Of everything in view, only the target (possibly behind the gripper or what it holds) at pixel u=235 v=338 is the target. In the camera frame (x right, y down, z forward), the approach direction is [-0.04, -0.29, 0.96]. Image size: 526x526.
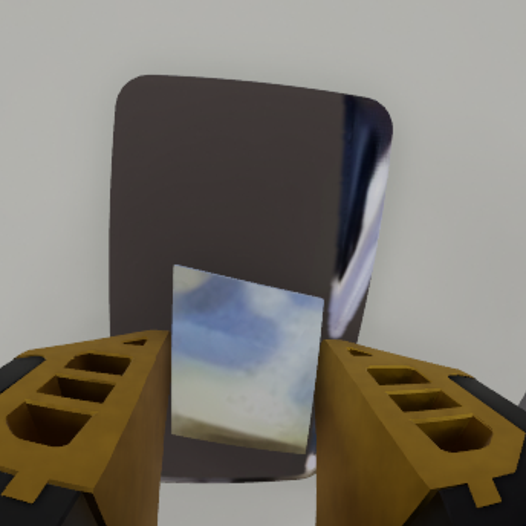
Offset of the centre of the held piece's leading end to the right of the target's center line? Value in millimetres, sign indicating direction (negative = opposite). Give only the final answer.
+1.0
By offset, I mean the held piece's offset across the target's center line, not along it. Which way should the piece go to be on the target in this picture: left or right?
left
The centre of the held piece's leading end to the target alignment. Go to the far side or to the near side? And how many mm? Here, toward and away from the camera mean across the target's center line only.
0.6 mm to the near side
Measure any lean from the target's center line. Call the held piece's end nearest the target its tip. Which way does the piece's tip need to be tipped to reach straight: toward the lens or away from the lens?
Toward the lens, by 18.7°.
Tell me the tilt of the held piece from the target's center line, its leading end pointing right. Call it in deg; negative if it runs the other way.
+0.1
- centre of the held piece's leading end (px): [242, 363]
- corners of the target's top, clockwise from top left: [103, 73], [402, 102], [316, 485], [120, 480]
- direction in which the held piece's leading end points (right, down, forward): [0.00, 0.03, 1.00]
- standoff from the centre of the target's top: 11.3 mm
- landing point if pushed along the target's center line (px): [239, 340]
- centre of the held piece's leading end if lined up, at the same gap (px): [238, 361]
